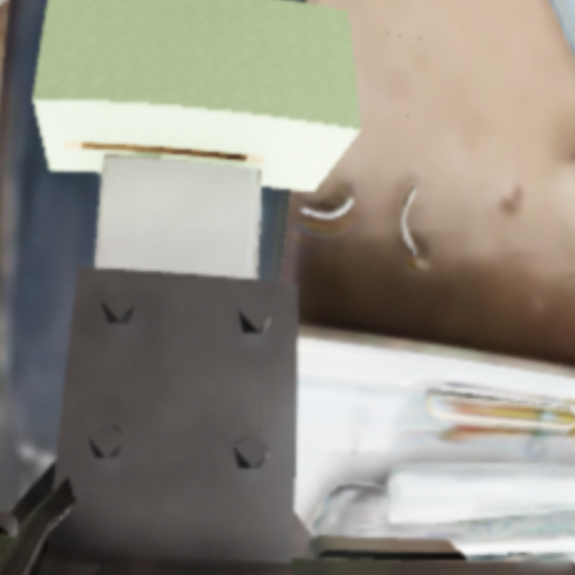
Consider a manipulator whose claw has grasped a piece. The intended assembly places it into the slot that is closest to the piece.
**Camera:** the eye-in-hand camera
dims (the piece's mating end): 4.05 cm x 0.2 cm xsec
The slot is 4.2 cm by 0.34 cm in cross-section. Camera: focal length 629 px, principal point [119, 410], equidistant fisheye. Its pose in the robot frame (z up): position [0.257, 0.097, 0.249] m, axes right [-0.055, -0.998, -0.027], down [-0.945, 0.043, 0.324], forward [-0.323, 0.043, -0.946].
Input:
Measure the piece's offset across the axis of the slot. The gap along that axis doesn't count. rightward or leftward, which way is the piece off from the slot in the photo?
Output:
rightward

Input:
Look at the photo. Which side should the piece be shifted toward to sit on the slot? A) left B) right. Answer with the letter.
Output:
A

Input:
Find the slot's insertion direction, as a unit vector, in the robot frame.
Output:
[0.92, -0.11, -0.38]

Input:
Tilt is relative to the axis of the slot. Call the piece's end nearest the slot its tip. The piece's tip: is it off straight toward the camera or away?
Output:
Toward, by 10°.

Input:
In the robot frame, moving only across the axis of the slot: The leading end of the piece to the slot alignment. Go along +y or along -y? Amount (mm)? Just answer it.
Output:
5 mm +y

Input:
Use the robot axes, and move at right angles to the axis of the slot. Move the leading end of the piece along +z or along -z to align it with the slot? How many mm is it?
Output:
1 mm +z

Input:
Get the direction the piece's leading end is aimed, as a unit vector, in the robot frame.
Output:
[0.97, -0.11, -0.22]

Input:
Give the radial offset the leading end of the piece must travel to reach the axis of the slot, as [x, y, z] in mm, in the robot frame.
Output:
[1.1, 4.6, 1.4]

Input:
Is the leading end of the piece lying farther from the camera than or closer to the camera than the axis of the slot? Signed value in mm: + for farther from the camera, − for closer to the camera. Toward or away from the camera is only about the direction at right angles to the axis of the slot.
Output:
+2
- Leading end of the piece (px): [182, 158]
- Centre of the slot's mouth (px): [164, 150]
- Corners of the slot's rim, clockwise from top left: [80, 142], [248, 155], [245, 161], [81, 148]
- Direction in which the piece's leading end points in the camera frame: [0.06, -0.99, -0.11]
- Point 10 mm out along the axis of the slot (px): [163, 185]
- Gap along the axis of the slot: 1 mm
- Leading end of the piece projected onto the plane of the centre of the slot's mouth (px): [182, 154]
